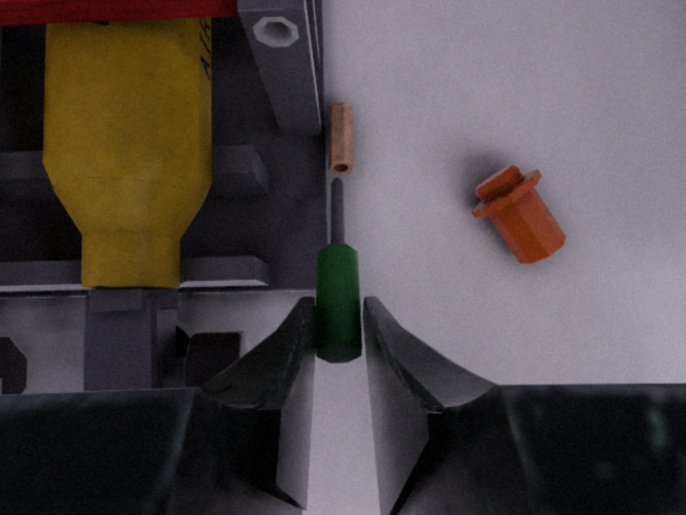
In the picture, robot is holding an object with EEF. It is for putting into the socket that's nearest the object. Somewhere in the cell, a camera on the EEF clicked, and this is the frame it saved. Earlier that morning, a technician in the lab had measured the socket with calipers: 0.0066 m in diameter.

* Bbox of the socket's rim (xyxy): [334, 163, 347, 171]
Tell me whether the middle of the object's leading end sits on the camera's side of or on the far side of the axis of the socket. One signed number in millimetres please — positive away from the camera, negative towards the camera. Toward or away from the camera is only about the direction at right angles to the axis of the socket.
2
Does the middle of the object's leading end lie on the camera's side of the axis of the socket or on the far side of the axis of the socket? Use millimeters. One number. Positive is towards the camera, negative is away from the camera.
-2
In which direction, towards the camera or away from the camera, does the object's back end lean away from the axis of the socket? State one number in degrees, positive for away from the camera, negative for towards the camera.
-21
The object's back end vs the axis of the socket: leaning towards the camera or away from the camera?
Towards
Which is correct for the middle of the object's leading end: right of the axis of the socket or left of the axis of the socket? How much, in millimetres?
Left, 2 mm
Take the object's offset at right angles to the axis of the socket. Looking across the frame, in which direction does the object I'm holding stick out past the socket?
To the left.
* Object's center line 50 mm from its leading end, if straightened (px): [337, 277]
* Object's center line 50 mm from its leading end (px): [337, 256]
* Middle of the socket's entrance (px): [341, 167]
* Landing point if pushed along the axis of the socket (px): [337, 170]
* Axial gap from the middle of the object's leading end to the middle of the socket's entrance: 5 mm
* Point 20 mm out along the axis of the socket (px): [341, 205]
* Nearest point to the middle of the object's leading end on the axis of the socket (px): [341, 177]
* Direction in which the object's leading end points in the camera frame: [-0.01, -0.79, 0.62]
